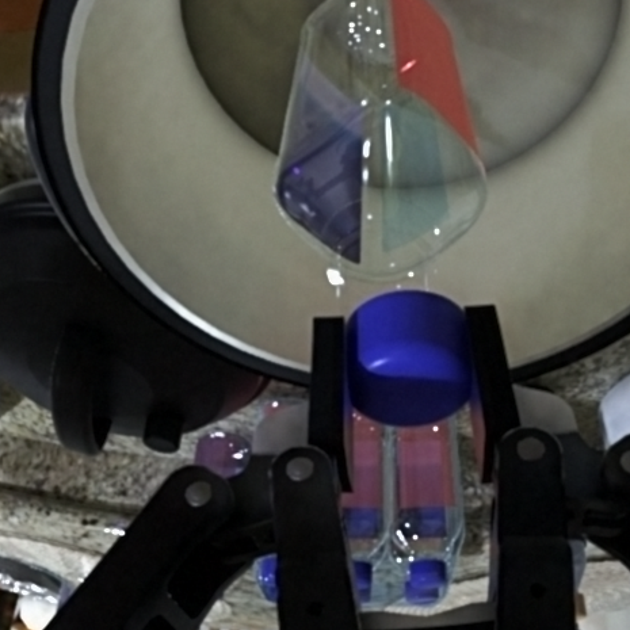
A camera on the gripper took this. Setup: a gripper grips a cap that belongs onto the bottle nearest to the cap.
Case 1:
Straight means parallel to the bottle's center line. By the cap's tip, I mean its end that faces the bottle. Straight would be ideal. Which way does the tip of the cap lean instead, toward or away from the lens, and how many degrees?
Away from the lens, 6°

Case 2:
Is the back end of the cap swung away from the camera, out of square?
No

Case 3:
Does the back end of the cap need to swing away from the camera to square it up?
Yes

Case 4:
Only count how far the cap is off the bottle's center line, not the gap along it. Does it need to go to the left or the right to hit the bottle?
left

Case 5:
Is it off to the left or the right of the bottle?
right

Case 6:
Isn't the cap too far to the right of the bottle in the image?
Yes

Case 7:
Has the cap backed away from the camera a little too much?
No

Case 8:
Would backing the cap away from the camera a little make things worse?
No

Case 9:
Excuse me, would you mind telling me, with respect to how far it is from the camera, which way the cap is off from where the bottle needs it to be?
Too near the camera
